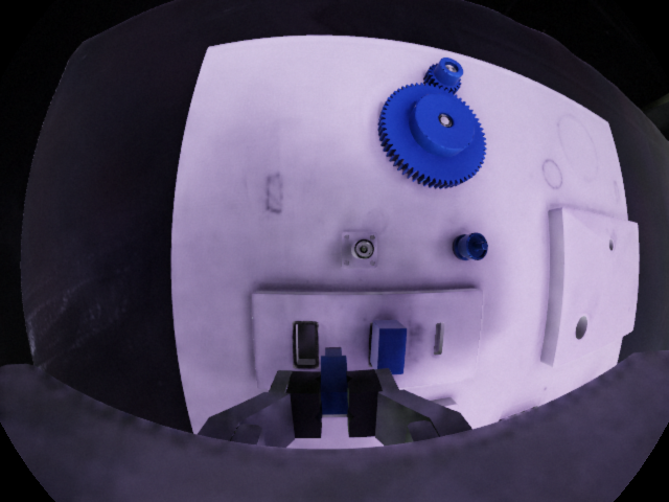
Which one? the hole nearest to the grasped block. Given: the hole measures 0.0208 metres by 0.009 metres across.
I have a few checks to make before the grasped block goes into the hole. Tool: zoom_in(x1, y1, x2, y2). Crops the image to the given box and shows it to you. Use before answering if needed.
zoom_in(270, 290, 410, 430)
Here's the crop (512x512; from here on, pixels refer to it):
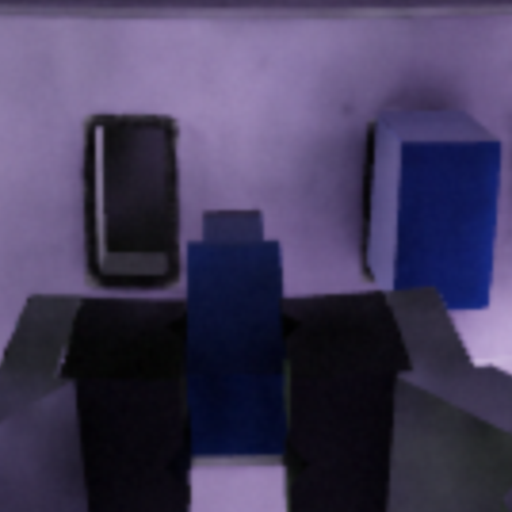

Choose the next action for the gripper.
Swing the grasped block's back end 5 degrees towards the camera, pivoting on its leading end. Roll it 3 degrees clockwise, as seen from its back end. Move the grasped block 13 mm left and 3 mm towards the camera. Then guide it straight in.

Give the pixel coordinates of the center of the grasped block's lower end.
(235, 280)

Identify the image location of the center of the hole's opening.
(130, 204)

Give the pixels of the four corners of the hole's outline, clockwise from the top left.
(94, 126), (165, 127), (167, 278), (97, 276)

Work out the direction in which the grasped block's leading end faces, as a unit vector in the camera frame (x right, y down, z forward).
[-0.02, -0.07, 1.00]

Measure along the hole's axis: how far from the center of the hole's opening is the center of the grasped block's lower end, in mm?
16 mm

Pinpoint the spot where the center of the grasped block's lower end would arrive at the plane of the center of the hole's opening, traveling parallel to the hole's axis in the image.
(231, 229)

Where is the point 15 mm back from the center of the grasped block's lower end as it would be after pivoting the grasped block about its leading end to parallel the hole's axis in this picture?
(241, 341)

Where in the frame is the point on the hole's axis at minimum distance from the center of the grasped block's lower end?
(120, 252)
